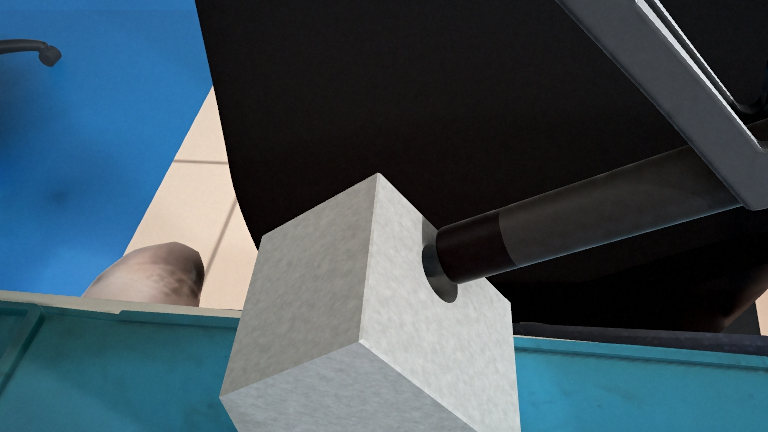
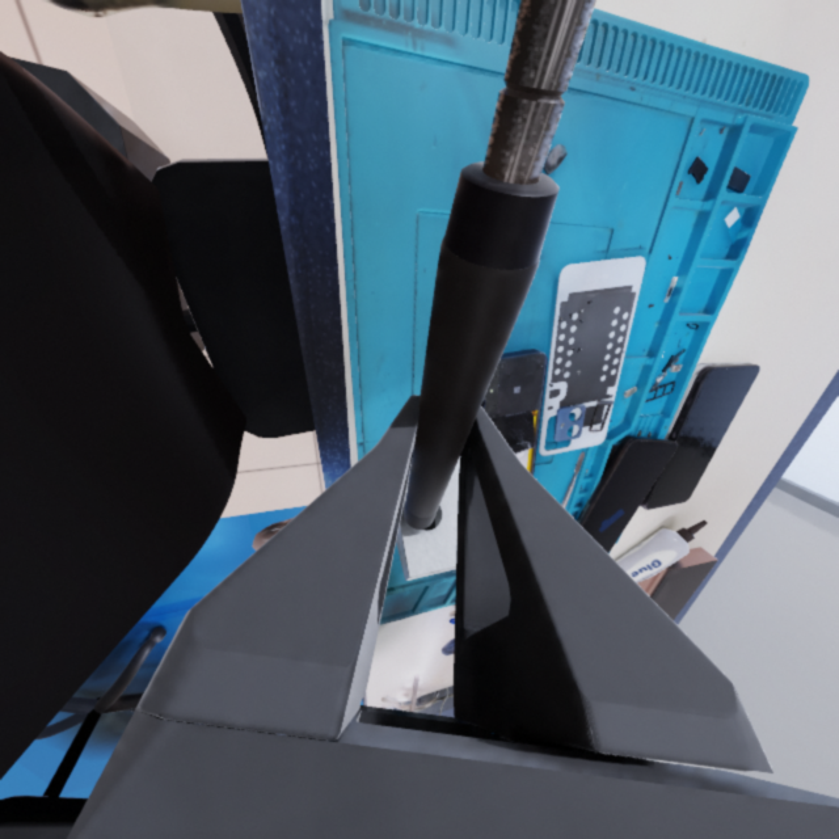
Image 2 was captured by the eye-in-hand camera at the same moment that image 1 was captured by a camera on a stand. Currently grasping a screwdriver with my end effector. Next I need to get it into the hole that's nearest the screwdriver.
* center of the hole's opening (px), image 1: (440, 272)
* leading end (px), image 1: (448, 256)
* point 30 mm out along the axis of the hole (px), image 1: (536, 231)
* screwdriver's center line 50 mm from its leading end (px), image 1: (627, 201)
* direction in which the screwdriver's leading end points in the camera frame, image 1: [-0.85, 0.30, 0.44]
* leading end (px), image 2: (419, 514)
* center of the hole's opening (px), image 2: (426, 513)
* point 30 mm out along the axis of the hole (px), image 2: (433, 499)
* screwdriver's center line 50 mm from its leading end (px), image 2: (430, 472)
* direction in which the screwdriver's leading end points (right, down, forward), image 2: [-0.09, 0.60, 0.79]
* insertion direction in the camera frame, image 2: [-0.08, 0.50, 0.86]
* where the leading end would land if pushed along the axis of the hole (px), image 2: (418, 515)
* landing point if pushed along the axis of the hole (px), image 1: (439, 260)

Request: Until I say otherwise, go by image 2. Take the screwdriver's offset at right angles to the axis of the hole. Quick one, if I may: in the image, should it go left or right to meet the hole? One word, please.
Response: right

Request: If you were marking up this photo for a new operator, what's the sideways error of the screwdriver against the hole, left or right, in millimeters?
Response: Left, 4.3 mm

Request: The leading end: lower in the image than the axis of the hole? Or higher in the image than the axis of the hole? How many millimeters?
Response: lower, 1.2 mm

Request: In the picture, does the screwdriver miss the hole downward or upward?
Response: It misses downward in the picture.

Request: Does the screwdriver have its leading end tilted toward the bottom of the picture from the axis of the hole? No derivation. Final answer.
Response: yes

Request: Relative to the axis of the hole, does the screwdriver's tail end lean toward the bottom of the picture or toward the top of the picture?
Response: up

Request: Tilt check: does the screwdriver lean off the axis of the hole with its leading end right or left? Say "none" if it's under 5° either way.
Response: none

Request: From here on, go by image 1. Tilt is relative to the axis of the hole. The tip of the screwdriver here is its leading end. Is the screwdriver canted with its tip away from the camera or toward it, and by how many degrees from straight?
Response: Tip toward the camera, 3°
